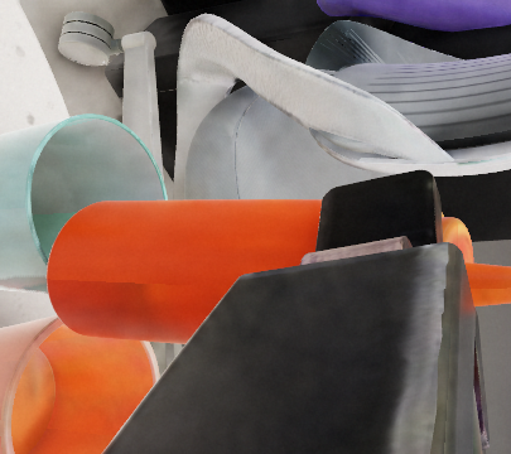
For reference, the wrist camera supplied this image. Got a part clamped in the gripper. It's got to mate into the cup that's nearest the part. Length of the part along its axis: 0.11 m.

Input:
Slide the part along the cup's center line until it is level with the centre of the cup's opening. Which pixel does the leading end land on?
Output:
(91, 268)
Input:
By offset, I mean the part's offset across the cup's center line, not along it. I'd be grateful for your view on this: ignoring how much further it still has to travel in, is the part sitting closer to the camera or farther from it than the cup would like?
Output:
closer
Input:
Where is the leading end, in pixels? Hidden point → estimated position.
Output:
(102, 268)
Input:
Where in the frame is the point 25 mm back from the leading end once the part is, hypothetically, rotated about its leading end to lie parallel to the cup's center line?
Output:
(183, 264)
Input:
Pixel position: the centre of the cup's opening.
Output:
(106, 207)
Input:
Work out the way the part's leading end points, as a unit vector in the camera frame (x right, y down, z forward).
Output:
[-0.92, -0.08, 0.38]
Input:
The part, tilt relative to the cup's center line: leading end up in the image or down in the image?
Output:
up
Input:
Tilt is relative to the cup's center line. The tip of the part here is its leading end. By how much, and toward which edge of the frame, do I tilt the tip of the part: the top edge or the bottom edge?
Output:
8° toward the bottom edge
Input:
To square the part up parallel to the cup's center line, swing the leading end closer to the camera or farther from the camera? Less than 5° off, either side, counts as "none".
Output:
none
